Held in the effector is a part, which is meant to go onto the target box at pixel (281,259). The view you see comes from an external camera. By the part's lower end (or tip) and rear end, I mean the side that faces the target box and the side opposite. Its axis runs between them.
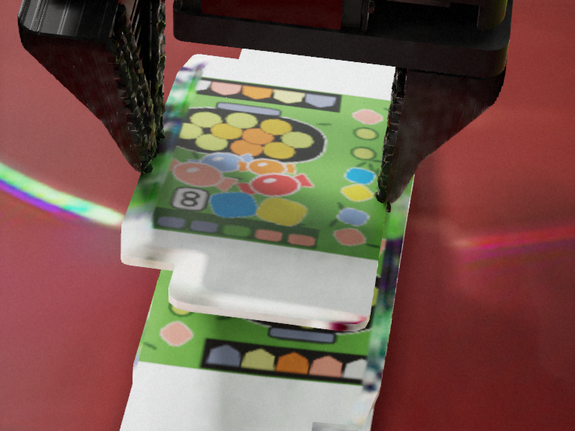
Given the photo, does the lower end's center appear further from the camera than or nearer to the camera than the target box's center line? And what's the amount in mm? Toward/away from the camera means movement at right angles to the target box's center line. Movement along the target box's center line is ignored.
further, 6.3 mm

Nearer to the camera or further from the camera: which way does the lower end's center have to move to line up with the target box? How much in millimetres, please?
nearer, 6.3 mm

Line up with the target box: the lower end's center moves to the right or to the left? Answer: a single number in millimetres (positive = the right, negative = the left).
+1.9

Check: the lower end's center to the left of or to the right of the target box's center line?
left

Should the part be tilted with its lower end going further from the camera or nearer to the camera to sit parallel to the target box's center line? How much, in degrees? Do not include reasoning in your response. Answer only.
further, 12°

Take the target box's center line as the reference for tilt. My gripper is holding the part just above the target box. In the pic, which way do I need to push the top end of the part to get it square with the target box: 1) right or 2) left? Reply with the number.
2

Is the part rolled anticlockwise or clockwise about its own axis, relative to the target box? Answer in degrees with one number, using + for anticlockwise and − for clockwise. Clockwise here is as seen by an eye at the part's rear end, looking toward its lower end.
+2
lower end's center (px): [269, 167]
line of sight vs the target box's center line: 44°
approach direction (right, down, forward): [0.03, 0.71, 0.71]
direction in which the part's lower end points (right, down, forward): [-0.08, 0.84, 0.53]
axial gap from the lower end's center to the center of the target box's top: 27.3 mm
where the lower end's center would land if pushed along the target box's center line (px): [273, 242]
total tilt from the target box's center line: 14°
